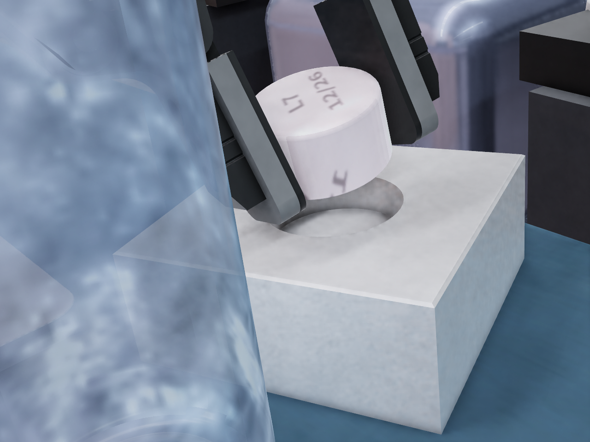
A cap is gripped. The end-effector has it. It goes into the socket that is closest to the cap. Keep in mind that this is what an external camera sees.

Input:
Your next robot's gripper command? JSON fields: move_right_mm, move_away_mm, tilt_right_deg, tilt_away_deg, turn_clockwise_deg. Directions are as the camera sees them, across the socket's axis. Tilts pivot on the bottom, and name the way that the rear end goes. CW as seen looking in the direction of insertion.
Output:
{"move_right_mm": 0.6, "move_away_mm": 4.1, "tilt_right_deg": 6, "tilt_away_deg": 10, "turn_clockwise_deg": 0}
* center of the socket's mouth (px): [333, 203]
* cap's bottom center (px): [325, 160]
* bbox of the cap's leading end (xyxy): [261, 124, 392, 200]
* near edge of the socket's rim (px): [337, 235]
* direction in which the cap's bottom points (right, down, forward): [0.23, 0.78, 0.58]
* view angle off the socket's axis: 64 degrees
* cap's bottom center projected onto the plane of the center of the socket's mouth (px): [331, 210]
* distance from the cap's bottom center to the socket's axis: 4.1 mm
